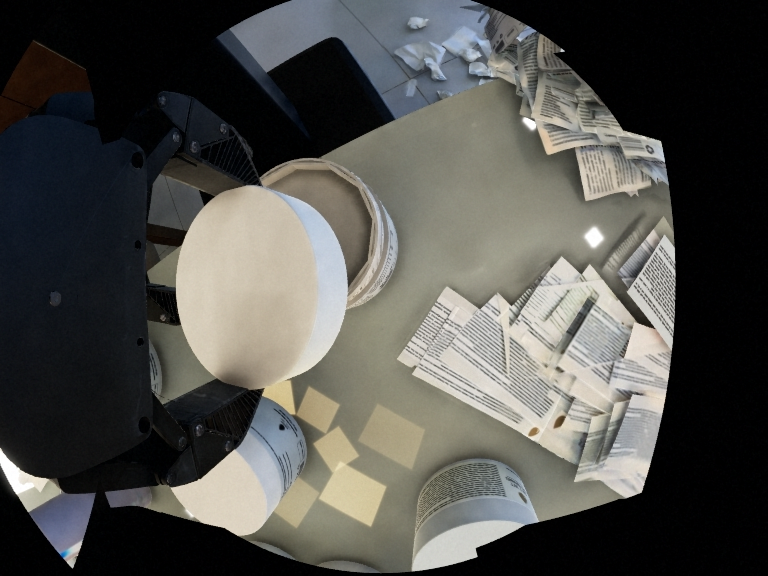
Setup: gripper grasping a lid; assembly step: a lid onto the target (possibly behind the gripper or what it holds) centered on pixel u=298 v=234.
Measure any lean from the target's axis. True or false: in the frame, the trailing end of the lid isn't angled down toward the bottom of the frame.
False
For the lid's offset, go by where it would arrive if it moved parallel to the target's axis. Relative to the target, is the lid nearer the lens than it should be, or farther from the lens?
Farther
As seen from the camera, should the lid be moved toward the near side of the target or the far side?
near
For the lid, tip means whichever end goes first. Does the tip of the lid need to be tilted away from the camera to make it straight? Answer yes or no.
yes
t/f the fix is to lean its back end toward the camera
true
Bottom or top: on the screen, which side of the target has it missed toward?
bottom
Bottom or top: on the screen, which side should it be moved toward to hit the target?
top
